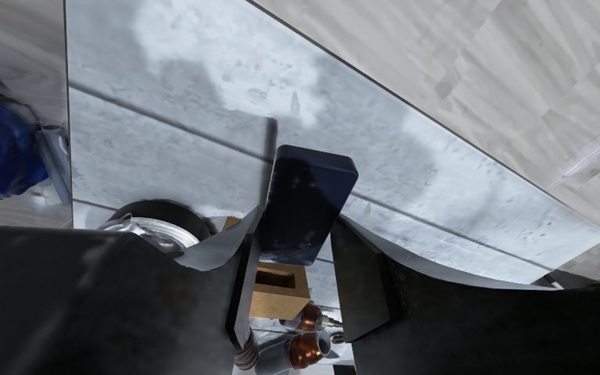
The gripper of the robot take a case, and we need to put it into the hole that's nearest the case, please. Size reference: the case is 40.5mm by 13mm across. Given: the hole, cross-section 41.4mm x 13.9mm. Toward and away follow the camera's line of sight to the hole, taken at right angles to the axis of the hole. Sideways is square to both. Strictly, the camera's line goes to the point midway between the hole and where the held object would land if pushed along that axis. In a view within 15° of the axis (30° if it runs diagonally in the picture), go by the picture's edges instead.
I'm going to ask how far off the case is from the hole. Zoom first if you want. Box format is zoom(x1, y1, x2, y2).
zoom(210, 80, 440, 310)
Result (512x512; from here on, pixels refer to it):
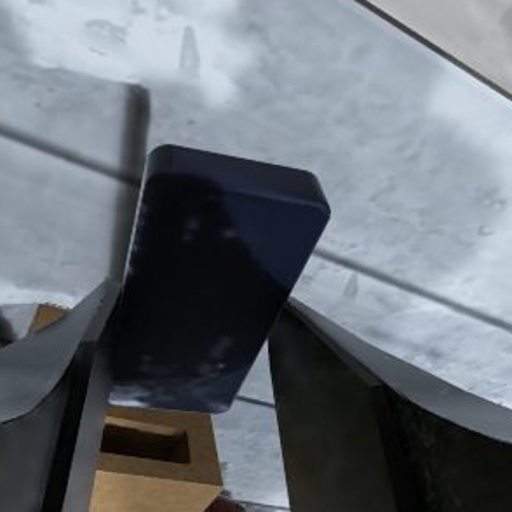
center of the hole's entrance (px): (135, 438)
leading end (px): (165, 393)
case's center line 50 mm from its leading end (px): (202, 288)
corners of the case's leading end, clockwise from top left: (109, 370), (220, 381), (223, 417), (104, 406)
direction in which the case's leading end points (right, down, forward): [-0.24, 0.75, 0.62]
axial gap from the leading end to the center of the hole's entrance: 24.8 mm
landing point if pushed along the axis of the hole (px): (136, 437)
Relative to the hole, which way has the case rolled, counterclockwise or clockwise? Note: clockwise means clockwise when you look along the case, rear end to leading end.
clockwise
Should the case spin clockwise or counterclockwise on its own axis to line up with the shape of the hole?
counterclockwise
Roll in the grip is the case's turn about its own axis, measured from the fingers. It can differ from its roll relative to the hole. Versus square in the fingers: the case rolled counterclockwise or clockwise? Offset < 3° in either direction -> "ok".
ok
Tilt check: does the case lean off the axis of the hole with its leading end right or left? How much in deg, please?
right, 8°
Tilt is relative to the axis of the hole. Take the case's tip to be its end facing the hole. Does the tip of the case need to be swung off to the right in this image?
No.
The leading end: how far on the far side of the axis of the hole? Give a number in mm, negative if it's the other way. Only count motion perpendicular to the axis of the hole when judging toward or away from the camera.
0.5
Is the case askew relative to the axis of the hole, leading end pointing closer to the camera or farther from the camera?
farther
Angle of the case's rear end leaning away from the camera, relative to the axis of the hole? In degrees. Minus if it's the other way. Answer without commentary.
-13
